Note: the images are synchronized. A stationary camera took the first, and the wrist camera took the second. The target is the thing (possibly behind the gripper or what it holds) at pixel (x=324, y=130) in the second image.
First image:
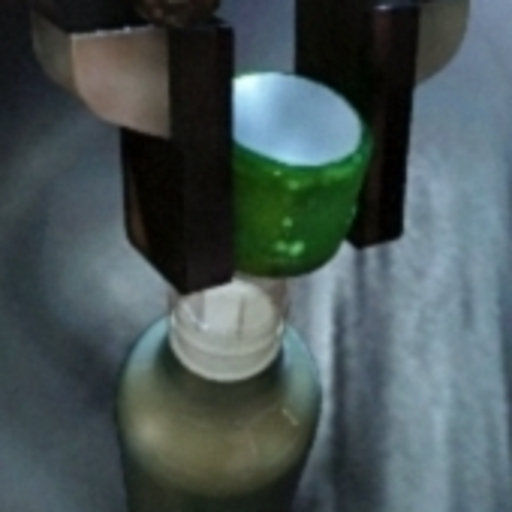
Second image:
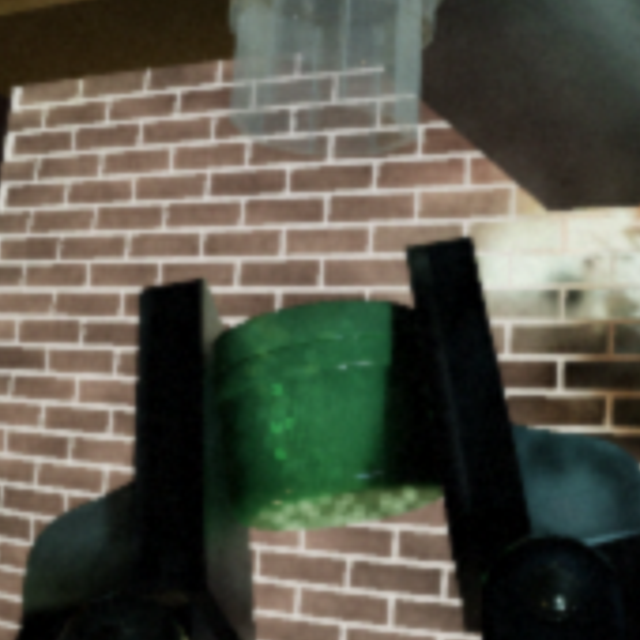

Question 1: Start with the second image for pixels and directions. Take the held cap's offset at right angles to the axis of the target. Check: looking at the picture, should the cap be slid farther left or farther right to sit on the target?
Farther left

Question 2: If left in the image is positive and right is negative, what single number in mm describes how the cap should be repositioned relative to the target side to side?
+0.7 mm

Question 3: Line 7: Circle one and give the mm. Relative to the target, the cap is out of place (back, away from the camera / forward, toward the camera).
Back, away from the camera, 8.5 mm

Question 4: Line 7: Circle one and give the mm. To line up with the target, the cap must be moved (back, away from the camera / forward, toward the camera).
Forward, toward the camera, 8.5 mm

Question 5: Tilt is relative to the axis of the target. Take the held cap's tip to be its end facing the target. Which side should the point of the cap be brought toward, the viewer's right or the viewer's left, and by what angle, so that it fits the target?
The viewer's right, 11°

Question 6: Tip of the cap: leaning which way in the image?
Left

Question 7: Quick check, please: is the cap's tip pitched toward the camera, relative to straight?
No
